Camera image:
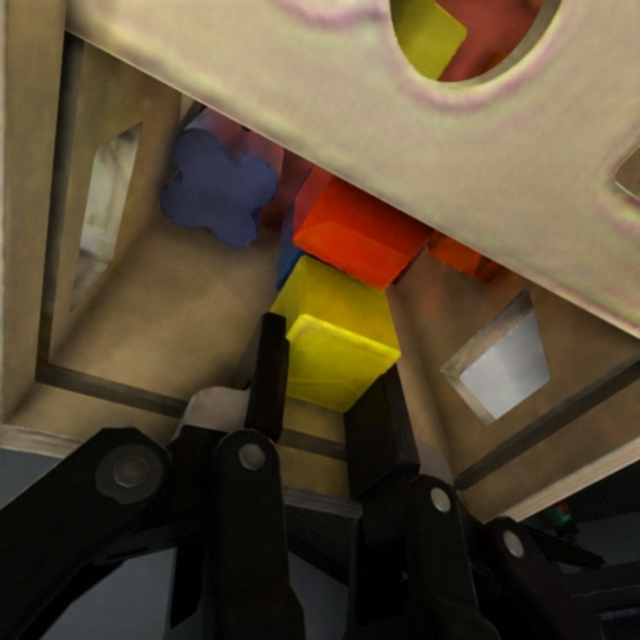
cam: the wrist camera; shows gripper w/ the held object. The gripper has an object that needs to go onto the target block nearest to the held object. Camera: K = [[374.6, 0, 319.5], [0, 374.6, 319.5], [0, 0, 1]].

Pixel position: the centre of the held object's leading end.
(323,306)

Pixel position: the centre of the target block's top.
(329,276)

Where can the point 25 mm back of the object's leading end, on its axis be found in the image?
(326,363)

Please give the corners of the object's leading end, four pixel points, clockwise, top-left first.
(302,252), (388,291), (340,349), (262,321)

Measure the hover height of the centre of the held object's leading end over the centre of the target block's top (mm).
14.1 mm

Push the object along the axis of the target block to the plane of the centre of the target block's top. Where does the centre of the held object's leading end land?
(321,282)

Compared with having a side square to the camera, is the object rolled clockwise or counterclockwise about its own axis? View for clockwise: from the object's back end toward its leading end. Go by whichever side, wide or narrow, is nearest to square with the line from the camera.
clockwise

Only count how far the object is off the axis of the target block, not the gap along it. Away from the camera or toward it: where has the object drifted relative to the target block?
Away from it

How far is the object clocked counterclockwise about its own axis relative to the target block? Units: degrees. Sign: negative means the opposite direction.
1

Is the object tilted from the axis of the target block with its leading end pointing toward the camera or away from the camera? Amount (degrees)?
toward, 2°

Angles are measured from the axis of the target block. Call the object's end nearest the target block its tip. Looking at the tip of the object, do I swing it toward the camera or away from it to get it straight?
Away
